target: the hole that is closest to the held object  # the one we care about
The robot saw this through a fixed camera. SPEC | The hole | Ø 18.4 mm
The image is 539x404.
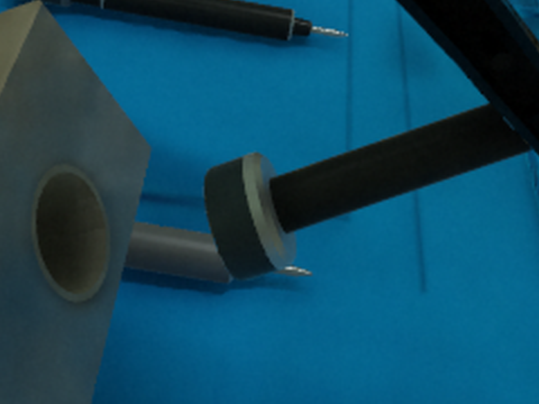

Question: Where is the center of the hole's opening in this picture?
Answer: (73, 231)

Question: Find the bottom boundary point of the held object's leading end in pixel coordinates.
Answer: (239, 283)

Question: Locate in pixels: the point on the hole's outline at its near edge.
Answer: (37, 239)

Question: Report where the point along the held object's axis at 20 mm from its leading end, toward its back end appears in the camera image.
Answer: (348, 181)

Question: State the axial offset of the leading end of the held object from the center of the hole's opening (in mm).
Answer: 24

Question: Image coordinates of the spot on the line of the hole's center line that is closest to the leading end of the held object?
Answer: (211, 193)

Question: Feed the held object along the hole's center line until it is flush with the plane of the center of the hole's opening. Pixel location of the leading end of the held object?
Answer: (83, 261)

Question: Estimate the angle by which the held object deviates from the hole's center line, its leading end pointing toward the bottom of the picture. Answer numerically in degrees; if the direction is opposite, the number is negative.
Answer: 4

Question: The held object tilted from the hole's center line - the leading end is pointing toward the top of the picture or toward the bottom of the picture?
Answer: down

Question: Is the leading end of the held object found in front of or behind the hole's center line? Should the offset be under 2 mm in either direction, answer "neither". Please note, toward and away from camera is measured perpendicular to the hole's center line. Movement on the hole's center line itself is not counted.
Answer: neither

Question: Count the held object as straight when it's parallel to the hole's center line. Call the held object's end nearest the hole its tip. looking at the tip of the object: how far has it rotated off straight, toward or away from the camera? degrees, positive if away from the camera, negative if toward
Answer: -10°

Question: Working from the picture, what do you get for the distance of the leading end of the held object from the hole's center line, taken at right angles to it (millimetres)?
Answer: 5
